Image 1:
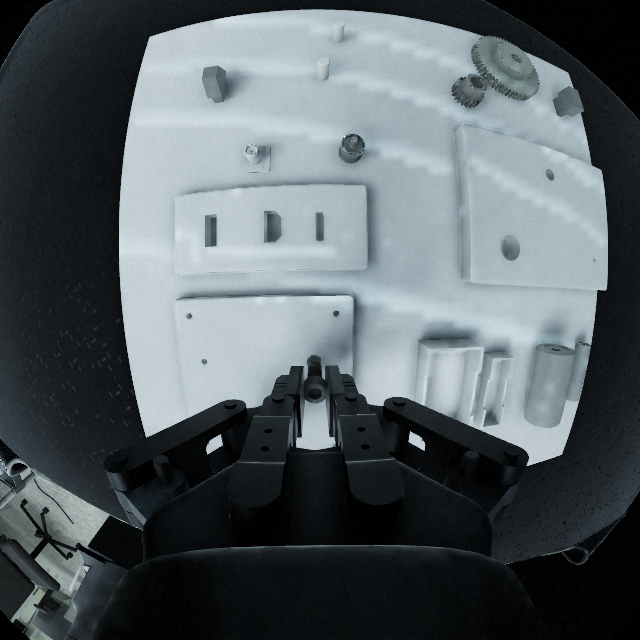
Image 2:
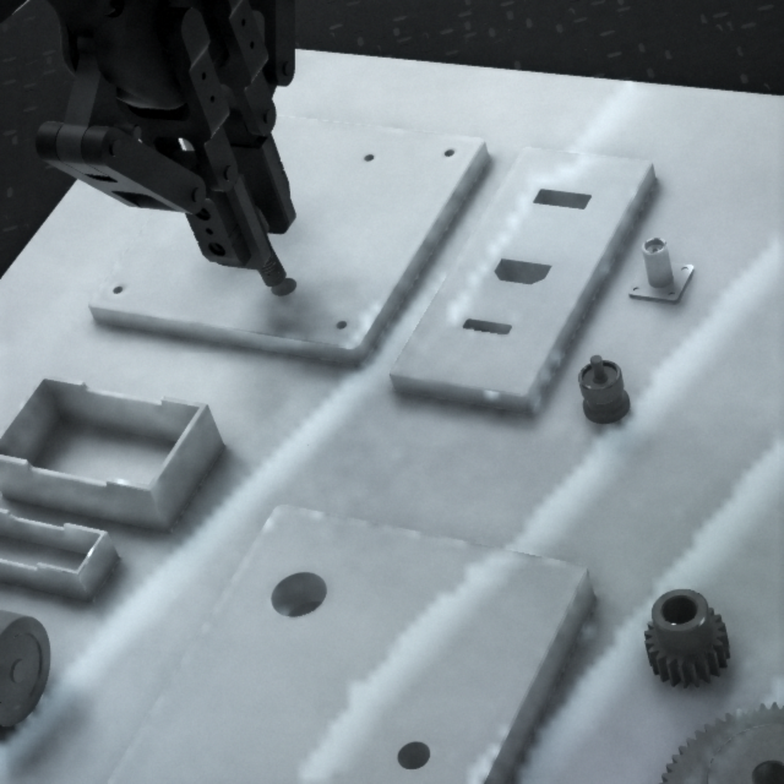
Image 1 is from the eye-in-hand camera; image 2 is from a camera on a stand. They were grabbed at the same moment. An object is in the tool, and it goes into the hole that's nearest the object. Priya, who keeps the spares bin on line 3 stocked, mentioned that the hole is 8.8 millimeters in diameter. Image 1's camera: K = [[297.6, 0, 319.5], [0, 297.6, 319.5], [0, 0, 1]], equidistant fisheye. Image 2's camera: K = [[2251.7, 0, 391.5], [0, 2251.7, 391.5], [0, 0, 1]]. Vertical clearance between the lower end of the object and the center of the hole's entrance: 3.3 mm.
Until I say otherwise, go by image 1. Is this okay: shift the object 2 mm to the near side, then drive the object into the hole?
No. Tilt the object's rear end 10° to the near side, pivoting on its leading end. Then make that move, and guide it straight in.
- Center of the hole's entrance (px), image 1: (314, 362)
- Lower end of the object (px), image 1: (314, 367)
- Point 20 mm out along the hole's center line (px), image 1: (314, 373)
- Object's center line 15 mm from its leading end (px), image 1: (314, 380)
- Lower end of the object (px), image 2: (276, 279)
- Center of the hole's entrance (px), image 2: (283, 286)
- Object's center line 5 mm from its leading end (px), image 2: (270, 268)
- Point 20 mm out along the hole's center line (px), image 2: (268, 243)
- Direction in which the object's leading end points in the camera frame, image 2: [0.37, 0.71, 0.59]
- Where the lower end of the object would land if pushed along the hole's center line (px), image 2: (278, 286)
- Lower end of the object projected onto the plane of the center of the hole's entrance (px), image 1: (314, 365)
